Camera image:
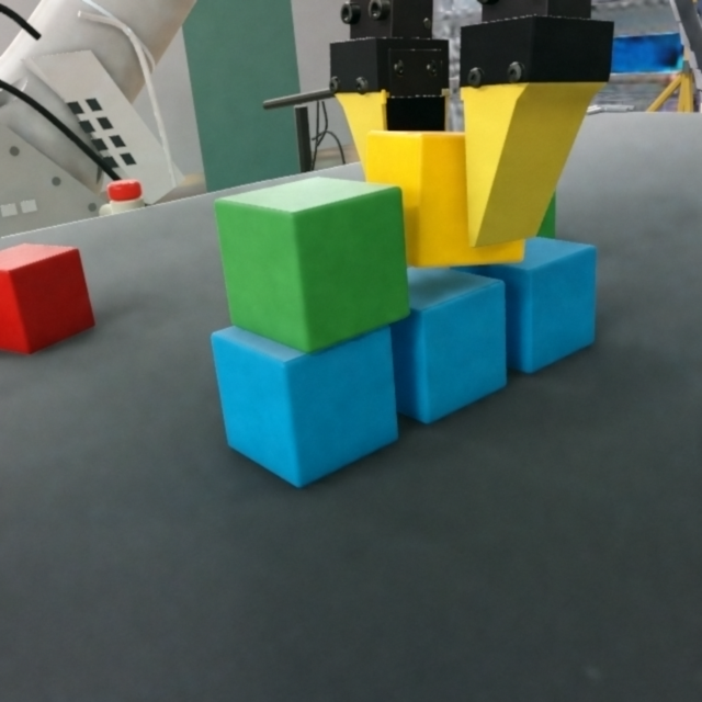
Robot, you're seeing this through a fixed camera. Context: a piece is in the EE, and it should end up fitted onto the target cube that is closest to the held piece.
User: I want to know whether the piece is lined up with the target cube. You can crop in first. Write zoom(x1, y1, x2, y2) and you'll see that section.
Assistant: zoom(250, 60, 580, 390)
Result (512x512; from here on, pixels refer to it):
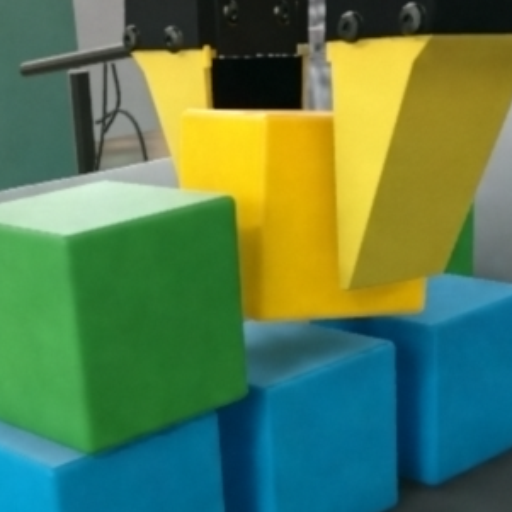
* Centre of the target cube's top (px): (267, 347)
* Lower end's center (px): (295, 302)
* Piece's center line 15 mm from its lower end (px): (300, 209)
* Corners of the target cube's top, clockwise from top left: (139, 354), (268, 312), (399, 340), (265, 390)
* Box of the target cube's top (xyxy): [139, 312, 399, 390]
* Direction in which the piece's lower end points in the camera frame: [-0.02, 0.96, 0.29]
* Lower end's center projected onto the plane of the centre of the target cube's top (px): (297, 345)
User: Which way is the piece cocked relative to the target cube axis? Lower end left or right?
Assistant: Left
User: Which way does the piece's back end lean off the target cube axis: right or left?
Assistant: Right
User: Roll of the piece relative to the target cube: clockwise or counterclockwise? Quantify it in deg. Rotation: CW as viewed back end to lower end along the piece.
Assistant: 17° clockwise
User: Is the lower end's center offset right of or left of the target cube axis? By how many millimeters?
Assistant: 5.0 mm right
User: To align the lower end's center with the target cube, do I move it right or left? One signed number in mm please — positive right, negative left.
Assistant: -5.0
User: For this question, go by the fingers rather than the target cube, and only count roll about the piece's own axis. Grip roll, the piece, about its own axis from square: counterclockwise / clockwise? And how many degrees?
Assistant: 16° clockwise
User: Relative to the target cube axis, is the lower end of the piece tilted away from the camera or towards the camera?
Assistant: Towards
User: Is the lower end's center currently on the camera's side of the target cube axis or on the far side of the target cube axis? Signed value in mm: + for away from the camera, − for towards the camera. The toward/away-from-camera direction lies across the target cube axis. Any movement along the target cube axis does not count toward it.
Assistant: 0.5
